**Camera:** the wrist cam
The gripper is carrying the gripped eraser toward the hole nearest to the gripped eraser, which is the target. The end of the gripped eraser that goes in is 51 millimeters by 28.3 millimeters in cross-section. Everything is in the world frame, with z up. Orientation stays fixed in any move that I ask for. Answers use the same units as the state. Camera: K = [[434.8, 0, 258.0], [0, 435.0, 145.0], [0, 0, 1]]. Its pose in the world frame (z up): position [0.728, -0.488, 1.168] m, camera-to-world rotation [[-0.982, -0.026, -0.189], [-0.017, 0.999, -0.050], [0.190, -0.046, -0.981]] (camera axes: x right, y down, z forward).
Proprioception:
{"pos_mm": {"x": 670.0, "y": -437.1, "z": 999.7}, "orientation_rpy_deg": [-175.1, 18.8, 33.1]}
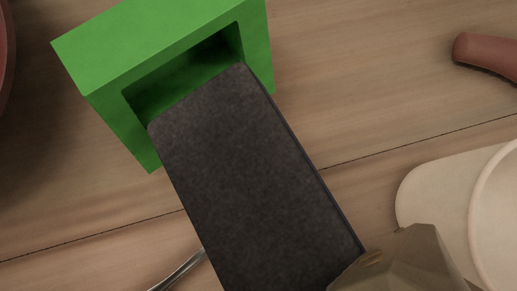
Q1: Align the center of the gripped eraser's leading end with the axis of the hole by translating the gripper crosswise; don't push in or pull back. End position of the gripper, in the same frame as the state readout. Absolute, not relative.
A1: {"x": 674.0, "y": -440.8, "z": 1009.4}
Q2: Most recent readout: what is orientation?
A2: [-175.1, 18.8, 33.1]
